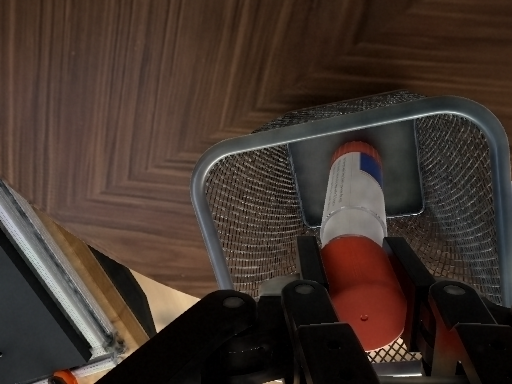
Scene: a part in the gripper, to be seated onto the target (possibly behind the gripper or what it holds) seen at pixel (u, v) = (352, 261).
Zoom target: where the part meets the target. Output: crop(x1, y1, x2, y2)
crop(270, 200, 440, 370)
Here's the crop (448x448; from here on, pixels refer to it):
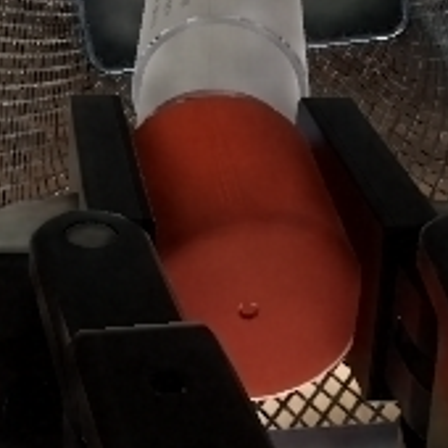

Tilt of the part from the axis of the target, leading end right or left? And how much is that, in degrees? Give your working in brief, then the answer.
Leading end at [212, 185]
20 mm back along its center line: [239, 279]
If it were straight, that would be at [208, 280]
The difference has a component of 31.1 px right
At about 8.86 px/mm, that's 31.1 / 8.86 = 3.5 mm
Its back end leans asin(3.5 / 20) = 10° that way, so its leading end points left
=> Left, 10°

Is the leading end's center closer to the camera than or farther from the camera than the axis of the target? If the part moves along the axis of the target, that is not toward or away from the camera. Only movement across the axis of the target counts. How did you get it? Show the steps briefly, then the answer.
Leading end at [212, 185], target at [216, 162]
Gap along the axis ≈ 7.8 mm
Pushed straight on, it lands at [213, 153]
Its miss has a component of 9.6 px closer to the camera
Scale that way ≈ 6.3 px/mm
Offset = 9.6 / 6.3 = 1.5 mm
=> Closer

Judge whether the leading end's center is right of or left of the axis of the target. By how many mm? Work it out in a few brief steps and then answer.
Leading end at [212, 185], target at [216, 162]
Gap along the axis ≈ 7.8 mm
Pushed straight on, it lands at [213, 153]
Its miss has a component of 3.0 px left
Scale that way ≈ 7.52 px/mm
Offset = 3.0 / 7.52 = 0.4 mm
=> Left, 0.4 mm
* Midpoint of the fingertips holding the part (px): [205, 164]
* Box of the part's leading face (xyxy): [109, 94, 316, 269]
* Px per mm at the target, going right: 7.5
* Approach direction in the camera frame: [0.20, -0.41, 0.89]
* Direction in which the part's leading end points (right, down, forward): [0.02, -0.39, 0.92]
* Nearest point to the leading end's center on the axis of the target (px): [214, 195]
